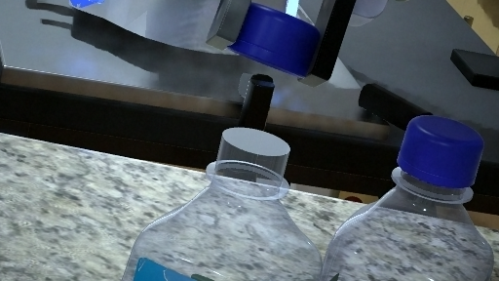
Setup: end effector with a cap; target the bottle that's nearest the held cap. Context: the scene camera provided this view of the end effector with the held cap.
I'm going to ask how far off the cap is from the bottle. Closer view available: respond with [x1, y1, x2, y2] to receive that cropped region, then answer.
[140, 0, 360, 220]
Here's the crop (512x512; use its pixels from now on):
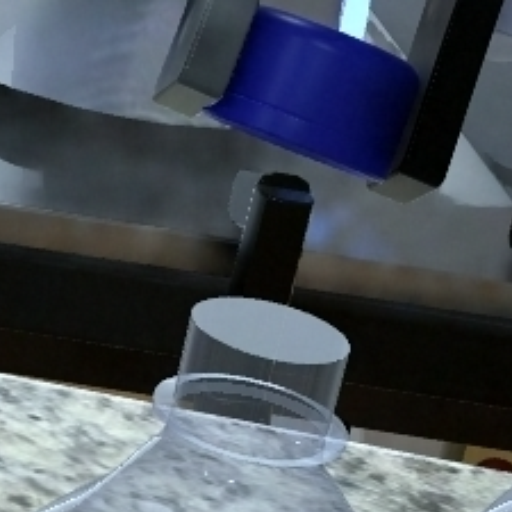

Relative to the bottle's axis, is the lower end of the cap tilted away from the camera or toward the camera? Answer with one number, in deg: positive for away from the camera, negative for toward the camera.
-19

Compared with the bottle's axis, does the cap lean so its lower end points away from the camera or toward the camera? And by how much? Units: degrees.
toward, 19 degrees

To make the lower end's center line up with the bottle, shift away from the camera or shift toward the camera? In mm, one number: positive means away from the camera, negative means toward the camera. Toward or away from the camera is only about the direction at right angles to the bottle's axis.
-8

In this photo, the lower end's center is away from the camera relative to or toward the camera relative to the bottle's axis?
away

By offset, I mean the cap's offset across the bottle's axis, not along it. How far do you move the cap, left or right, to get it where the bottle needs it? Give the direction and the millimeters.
4 mm right

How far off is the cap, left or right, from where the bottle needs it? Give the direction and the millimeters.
4 mm left

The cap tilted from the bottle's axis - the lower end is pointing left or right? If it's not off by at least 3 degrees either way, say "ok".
left
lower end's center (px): (289, 147)
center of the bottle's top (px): (270, 329)
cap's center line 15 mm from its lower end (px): (325, 55)
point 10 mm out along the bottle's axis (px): (285, 269)
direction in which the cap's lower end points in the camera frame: [-0.36, 0.93, 0.01]
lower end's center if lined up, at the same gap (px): (311, 169)
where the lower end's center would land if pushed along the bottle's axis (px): (250, 305)
